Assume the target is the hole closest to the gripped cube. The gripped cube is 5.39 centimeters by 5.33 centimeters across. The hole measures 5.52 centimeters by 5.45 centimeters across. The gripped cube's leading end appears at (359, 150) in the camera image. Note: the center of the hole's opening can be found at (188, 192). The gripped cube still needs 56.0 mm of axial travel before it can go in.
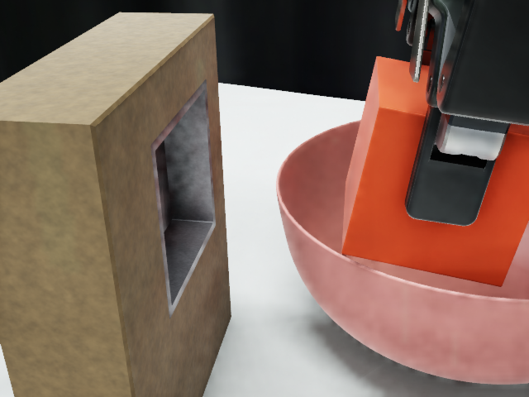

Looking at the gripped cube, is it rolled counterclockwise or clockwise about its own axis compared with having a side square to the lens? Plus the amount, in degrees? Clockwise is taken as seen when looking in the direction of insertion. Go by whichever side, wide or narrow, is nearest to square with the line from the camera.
Counterclockwise, 23 degrees
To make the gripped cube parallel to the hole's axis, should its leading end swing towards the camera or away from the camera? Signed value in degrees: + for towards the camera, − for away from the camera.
-7
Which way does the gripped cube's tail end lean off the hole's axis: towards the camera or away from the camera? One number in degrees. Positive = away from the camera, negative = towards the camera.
7
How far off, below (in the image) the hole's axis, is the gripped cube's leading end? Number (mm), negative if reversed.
-18
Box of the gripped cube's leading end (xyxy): [341, 55, 379, 254]
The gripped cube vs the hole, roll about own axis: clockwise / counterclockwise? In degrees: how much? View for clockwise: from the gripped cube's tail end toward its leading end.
0 degrees
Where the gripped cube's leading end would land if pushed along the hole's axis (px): (204, 142)
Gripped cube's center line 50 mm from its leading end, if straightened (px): (509, 157)
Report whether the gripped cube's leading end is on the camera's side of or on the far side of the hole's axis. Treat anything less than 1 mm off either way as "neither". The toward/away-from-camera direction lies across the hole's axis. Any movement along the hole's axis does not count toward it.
Far side
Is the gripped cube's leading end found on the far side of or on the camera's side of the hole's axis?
Far side
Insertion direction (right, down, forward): [-0.98, -0.06, 0.17]
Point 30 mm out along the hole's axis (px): (276, 197)
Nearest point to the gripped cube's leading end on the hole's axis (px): (354, 202)
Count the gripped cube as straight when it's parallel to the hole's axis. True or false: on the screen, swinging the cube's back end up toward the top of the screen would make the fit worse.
False
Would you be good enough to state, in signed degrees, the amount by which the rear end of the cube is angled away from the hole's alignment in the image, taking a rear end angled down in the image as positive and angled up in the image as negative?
+8°
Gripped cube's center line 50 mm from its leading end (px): (501, 179)
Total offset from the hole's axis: 25 mm
